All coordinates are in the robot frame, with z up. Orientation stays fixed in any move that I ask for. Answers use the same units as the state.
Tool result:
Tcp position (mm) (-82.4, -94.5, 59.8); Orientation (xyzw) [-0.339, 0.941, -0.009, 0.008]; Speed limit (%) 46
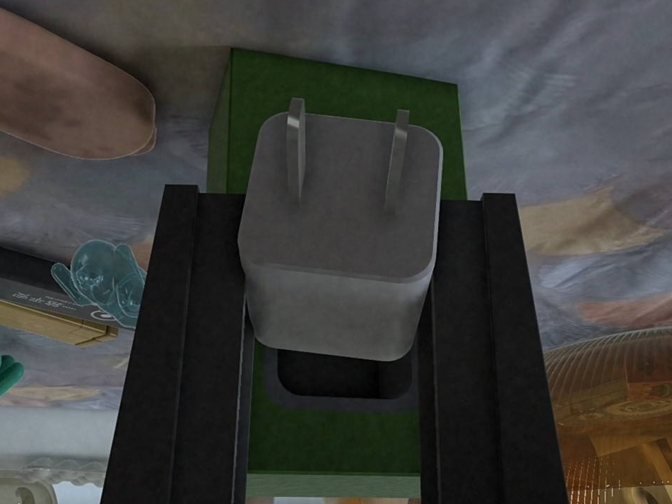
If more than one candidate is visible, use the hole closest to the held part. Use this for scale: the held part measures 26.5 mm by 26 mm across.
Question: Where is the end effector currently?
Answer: (-82.4, -94.5, 59.8)
